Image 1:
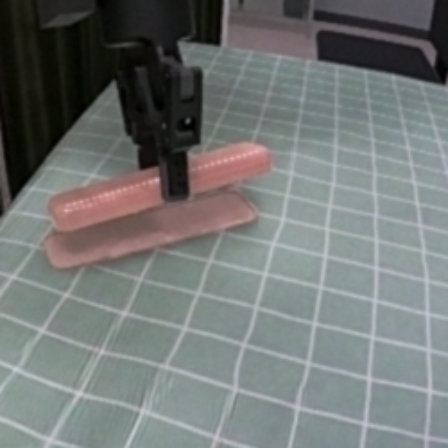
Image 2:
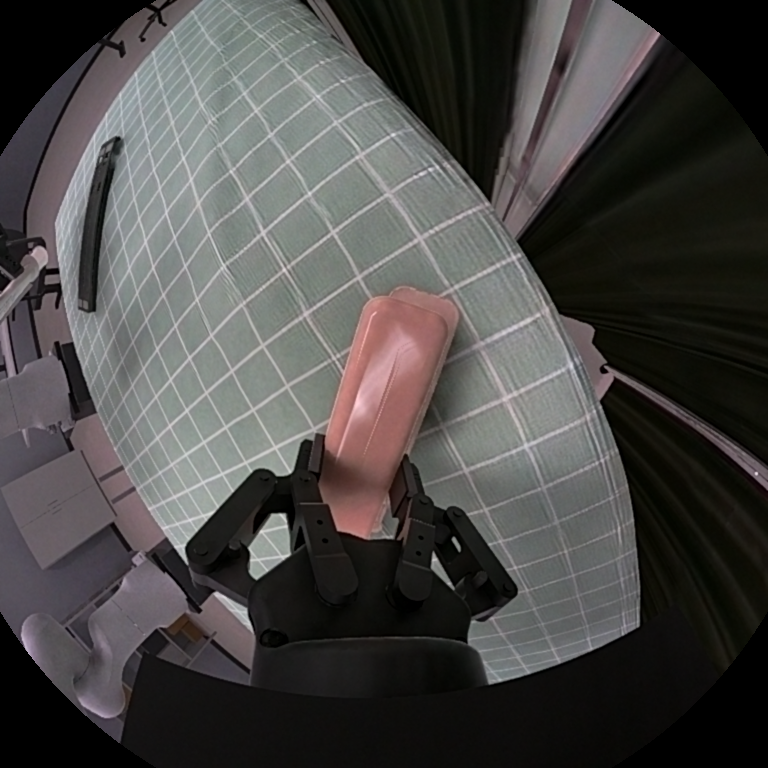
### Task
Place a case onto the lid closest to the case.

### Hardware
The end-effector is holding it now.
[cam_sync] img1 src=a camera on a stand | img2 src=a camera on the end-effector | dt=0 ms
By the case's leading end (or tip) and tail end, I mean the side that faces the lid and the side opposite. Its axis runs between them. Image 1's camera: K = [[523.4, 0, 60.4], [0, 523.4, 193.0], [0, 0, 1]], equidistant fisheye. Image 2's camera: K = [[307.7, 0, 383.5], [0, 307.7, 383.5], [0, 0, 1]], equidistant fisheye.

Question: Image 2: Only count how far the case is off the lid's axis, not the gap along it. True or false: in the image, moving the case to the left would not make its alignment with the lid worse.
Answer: False
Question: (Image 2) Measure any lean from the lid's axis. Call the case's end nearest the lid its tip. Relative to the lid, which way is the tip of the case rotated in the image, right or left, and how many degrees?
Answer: Left, 22 degrees
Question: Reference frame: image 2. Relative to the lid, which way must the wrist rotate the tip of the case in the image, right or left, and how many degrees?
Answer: Right, 22 degrees
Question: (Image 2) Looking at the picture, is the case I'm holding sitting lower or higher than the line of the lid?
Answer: lower
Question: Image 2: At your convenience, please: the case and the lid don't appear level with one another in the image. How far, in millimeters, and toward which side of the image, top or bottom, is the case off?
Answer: Toward the bottom, 3.8 mm
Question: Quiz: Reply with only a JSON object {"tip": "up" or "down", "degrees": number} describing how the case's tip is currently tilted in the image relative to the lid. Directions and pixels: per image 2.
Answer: {"tip": "up", "degrees": 3}
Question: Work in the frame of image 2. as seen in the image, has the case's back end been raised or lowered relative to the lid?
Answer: it's been lowered.
